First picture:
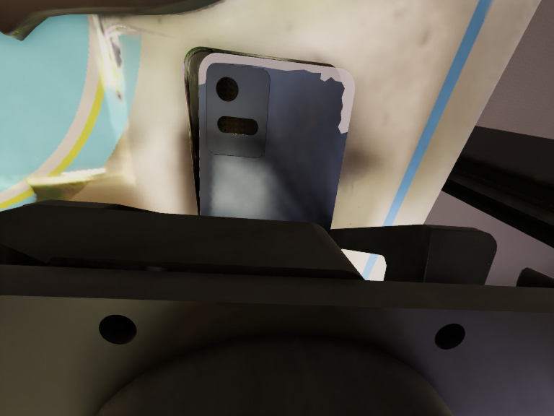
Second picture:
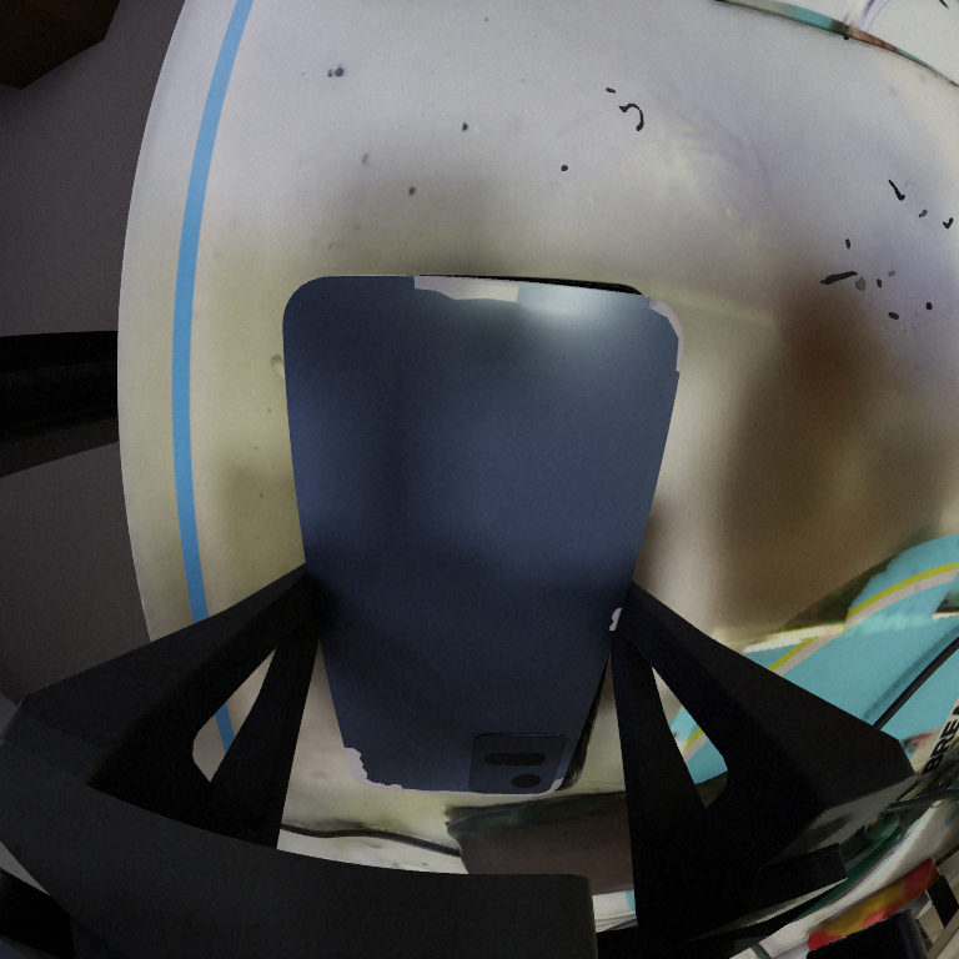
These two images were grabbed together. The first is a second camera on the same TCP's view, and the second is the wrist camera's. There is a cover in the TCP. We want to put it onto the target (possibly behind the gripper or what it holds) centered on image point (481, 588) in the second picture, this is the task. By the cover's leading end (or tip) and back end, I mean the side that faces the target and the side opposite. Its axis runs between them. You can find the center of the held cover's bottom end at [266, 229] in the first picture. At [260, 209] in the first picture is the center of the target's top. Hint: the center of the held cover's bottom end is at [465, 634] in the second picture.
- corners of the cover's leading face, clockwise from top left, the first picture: [199, 59], [356, 79], [310, 340], [201, 337]
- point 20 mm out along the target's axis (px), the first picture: [264, 226]
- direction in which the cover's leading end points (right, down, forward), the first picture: [-0.05, -0.30, 0.95]
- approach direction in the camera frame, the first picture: [-0.17, -0.48, 0.86]
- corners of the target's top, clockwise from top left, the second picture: [345, 275], [657, 286], [578, 791], [367, 765]
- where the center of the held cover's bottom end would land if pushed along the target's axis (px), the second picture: [478, 589]
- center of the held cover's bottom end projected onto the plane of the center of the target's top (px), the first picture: [261, 208]

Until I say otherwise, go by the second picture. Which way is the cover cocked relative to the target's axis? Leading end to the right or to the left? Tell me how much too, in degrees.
left, 10 degrees

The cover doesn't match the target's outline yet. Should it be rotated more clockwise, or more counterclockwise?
It should be rotated more counterclockwise.

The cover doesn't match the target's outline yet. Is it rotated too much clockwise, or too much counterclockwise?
It's rotated too much clockwise.

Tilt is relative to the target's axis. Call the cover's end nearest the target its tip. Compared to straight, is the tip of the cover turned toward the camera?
Yes

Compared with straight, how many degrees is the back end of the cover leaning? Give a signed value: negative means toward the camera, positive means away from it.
+10°

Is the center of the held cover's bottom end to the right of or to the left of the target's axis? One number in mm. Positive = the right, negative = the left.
-0.7

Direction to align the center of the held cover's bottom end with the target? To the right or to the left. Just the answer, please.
right
